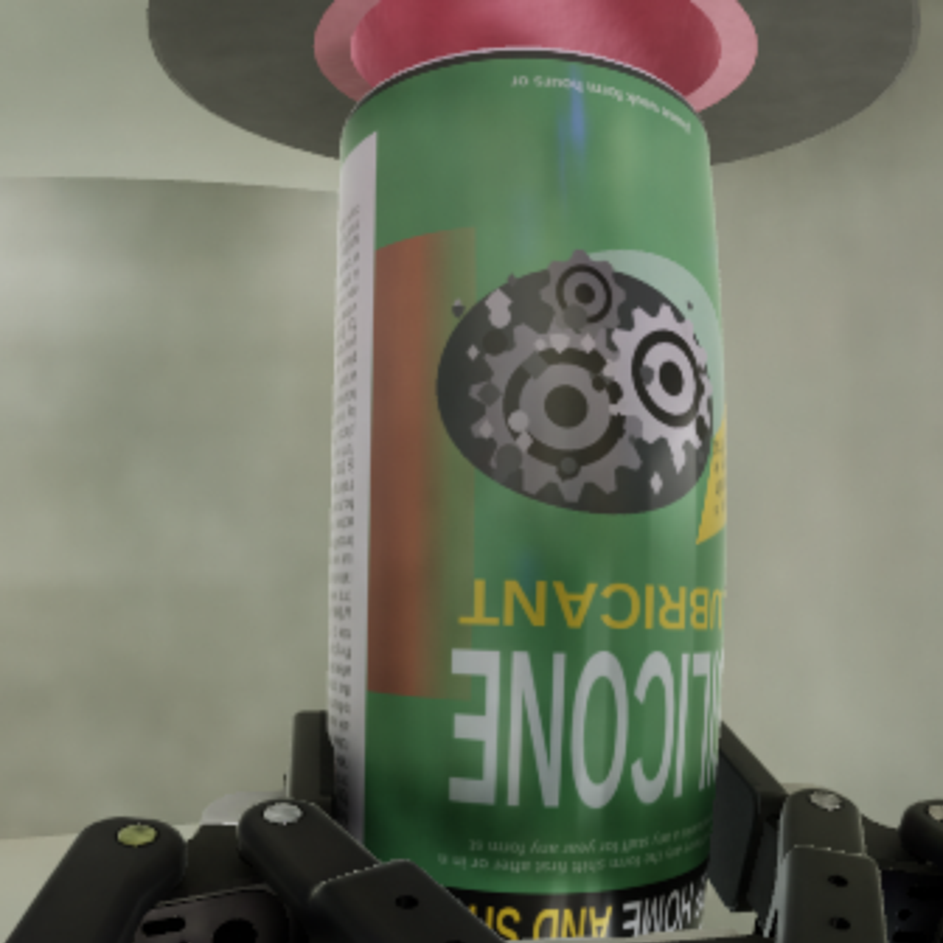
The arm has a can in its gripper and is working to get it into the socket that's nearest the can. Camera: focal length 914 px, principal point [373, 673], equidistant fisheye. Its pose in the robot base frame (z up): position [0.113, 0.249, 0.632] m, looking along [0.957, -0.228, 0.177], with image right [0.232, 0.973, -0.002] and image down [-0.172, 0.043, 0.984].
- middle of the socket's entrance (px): [536, 56]
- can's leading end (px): [524, 136]
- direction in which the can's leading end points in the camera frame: [0.02, -1.00, -0.08]
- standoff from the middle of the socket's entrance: 17.8 mm
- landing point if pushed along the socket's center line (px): [520, 54]
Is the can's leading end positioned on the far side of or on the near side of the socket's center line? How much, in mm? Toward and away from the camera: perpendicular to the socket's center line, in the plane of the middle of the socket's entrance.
near side, 0.8 mm
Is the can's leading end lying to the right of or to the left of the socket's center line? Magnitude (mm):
left, 2.9 mm
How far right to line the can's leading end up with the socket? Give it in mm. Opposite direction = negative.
2.9
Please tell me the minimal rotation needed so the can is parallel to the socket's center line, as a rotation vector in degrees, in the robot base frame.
[0, 6, 0]
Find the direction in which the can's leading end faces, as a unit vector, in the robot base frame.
[0.10, -0.01, -1.00]
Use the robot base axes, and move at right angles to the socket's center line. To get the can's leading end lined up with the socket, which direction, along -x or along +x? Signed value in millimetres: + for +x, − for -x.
1.0
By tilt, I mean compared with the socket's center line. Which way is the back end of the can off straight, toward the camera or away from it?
Toward the camera, by 6°.
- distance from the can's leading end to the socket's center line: 3.0 mm
